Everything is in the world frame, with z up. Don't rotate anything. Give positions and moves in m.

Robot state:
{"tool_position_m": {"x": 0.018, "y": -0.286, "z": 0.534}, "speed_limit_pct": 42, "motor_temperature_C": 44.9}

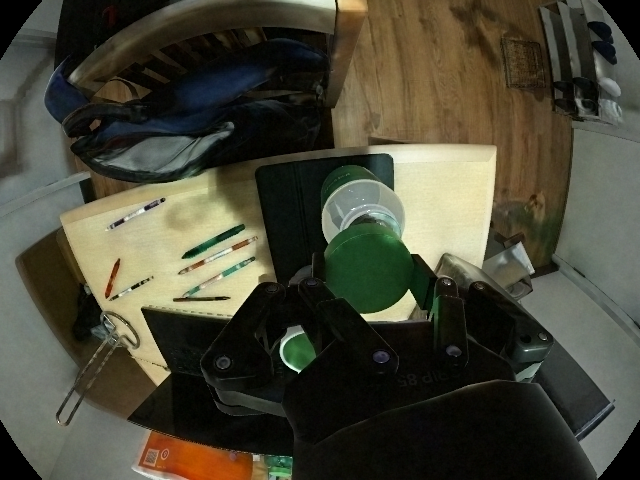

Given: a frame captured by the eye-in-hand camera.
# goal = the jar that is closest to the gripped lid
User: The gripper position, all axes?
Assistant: {"x": 0.018, "y": -0.286, "z": 0.534}
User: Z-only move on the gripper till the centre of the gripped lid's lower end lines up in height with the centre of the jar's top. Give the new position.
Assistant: {"x": 0.018, "y": -0.286, "z": 0.501}
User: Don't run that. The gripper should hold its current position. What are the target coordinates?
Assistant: {"x": 0.018, "y": -0.286, "z": 0.534}
